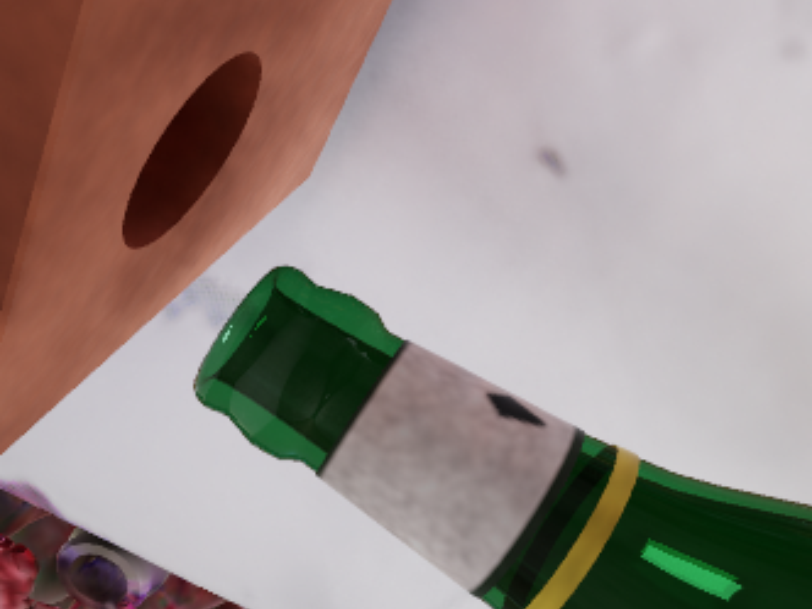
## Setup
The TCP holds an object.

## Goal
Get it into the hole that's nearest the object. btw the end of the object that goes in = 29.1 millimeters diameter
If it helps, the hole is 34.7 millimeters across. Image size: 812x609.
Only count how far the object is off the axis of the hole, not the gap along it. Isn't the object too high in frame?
No
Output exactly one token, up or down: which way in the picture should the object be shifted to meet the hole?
up
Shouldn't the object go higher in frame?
Yes
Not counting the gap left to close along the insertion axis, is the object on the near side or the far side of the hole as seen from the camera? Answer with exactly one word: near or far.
far
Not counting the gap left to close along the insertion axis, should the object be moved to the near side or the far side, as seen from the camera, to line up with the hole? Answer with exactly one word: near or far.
near
